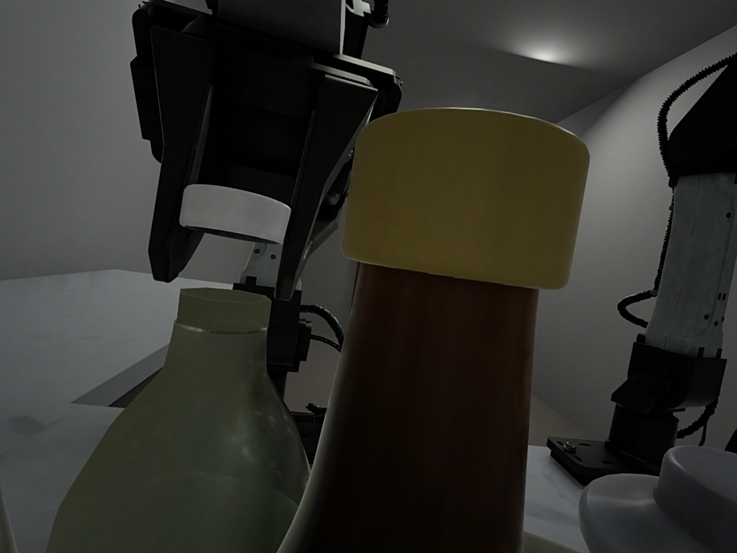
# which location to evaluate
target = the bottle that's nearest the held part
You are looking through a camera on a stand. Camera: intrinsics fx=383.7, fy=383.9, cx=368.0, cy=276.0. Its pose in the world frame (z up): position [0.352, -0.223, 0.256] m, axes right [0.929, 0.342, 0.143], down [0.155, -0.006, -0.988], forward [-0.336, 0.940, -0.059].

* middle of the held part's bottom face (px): (234, 236)
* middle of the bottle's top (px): (226, 294)
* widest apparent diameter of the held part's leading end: 109 px
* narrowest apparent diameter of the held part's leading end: 7 px
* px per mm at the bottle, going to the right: 3.7
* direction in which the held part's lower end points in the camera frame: [-0.16, 0.99, -0.02]
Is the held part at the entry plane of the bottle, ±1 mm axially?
no
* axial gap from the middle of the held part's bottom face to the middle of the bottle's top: 17.0 mm
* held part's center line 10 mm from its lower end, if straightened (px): (238, 203)
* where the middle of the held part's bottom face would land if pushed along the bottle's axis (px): (227, 291)
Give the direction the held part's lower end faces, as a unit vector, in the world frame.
[0.01, -0.08, -1.00]
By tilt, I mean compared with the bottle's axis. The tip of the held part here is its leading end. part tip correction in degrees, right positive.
2
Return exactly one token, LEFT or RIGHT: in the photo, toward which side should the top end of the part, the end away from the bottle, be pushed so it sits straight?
LEFT
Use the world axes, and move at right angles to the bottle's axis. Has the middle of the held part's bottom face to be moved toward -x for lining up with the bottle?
no
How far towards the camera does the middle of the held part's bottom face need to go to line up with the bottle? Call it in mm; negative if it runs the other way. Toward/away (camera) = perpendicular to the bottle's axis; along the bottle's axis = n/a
+6.2
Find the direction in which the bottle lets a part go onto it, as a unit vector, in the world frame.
[0.00, 0.00, -1.00]
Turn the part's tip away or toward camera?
away
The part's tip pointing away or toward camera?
toward
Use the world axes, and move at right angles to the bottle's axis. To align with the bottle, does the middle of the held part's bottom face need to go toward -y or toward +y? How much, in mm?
-y, 4.9 mm
